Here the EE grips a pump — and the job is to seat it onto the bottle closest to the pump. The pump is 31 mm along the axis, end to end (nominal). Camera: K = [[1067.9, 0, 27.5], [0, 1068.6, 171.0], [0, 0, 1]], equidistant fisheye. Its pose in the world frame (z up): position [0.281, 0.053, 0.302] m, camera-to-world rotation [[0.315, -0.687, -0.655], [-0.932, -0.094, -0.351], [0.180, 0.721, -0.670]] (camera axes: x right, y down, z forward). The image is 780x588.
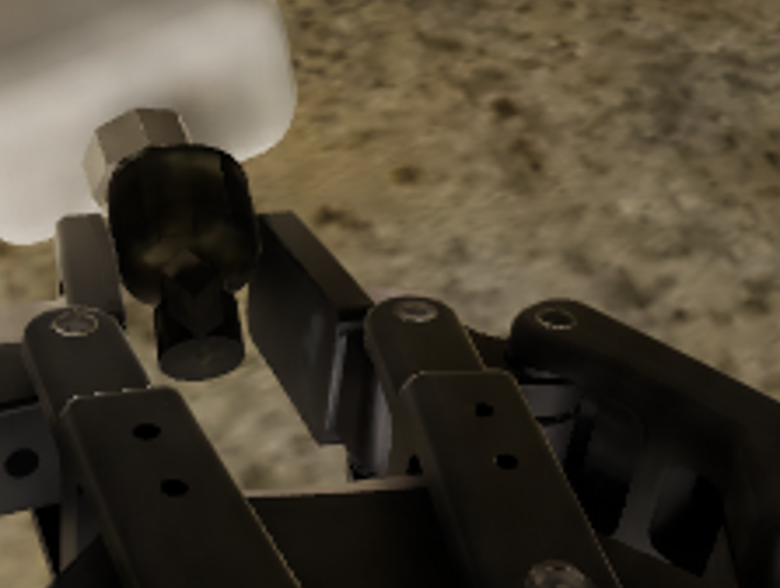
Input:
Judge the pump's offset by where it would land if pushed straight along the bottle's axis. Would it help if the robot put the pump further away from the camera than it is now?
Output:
Yes
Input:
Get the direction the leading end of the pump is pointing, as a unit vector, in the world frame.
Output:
[0.16, -0.08, -0.98]
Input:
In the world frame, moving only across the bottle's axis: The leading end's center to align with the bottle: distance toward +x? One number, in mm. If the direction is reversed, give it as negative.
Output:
-5.4
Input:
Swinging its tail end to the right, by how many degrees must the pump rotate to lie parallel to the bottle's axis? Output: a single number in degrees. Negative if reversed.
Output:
9
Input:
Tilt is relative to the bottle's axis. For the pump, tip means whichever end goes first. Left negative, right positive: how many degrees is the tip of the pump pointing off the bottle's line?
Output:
9°
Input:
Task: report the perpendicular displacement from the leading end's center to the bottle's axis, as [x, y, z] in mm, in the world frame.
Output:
[-5.4, 0.8, 0.0]
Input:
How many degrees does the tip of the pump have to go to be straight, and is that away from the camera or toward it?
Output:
4°, away from the camera
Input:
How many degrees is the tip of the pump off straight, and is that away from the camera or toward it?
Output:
4°, toward the camera
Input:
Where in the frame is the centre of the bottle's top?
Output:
(150, 185)
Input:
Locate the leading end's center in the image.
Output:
(177, 191)
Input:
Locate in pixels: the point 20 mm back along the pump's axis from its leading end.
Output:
(193, 300)
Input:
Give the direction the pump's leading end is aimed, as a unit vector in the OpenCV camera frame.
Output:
[-0.05, -0.81, 0.58]
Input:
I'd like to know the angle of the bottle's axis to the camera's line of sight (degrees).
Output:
51
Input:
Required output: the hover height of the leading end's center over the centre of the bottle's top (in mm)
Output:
6.2
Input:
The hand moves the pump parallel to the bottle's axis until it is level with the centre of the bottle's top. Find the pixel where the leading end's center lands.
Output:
(167, 163)
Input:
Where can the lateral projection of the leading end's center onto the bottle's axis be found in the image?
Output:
(159, 213)
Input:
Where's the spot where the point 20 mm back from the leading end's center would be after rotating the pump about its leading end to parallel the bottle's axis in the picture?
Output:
(212, 289)
